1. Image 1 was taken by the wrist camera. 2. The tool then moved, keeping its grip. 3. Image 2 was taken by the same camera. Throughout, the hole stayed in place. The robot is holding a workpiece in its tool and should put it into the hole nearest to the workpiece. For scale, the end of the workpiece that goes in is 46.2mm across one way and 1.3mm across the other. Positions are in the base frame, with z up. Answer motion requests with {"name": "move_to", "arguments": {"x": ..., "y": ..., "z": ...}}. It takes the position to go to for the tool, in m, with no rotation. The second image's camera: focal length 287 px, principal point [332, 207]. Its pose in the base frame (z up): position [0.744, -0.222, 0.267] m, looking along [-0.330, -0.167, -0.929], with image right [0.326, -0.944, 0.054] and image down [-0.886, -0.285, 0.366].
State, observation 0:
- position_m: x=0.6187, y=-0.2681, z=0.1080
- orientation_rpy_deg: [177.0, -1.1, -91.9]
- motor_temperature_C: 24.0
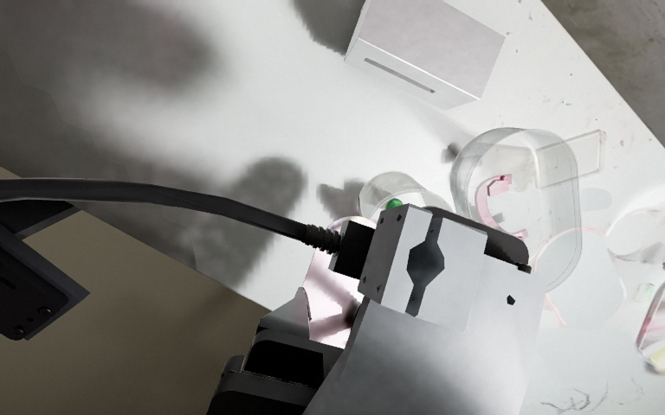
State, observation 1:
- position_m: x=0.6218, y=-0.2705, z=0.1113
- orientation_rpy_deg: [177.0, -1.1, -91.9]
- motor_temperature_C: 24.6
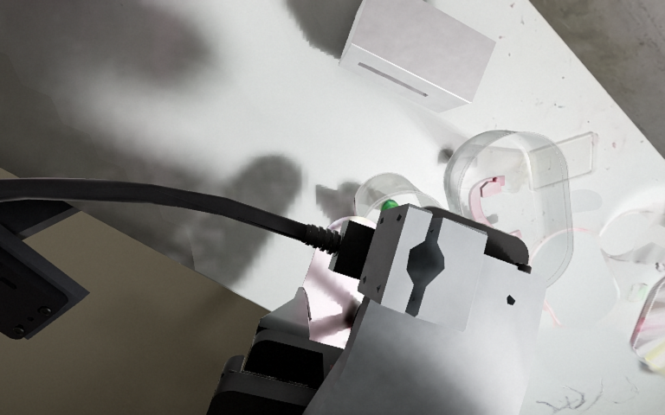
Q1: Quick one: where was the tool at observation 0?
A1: x=0.6187, y=-0.2681, z=0.1080
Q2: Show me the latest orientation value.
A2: [177.0, -1.1, -91.9]
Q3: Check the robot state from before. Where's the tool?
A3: x=0.6218, y=-0.2705, z=0.1113
